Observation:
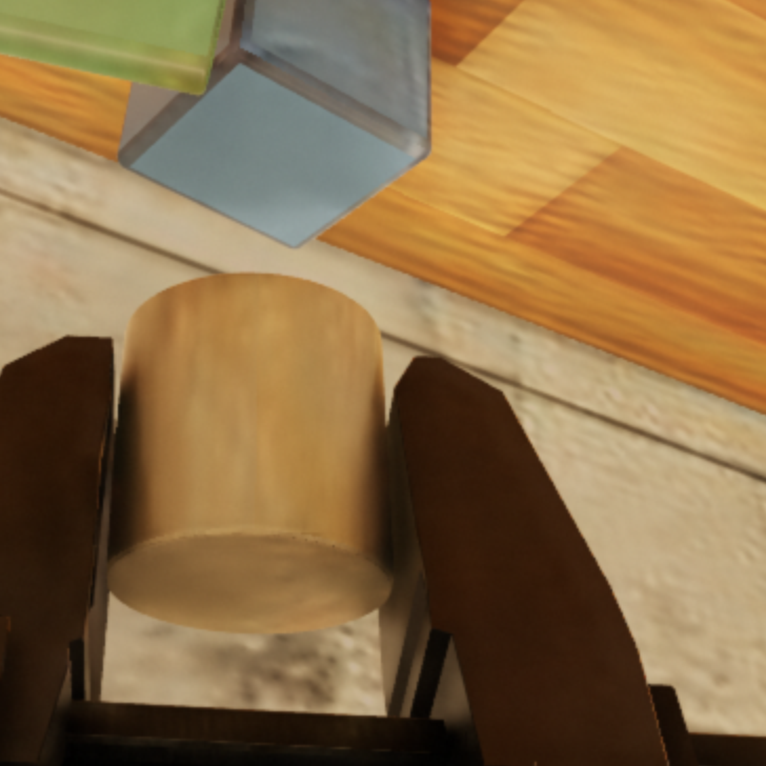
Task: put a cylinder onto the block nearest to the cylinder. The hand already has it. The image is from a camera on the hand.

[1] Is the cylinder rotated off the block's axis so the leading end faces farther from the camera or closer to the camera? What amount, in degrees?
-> 0 deg
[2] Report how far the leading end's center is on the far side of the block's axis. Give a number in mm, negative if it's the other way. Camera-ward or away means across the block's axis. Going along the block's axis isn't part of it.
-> 1
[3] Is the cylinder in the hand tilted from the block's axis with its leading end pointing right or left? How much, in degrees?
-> left, 4 deg
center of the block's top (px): (269, 162)
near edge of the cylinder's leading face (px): (259, 269)
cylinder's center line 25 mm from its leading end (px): (248, 552)
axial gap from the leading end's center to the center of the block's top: 26 mm
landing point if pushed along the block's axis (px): (269, 165)
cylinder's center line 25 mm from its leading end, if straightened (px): (231, 550)
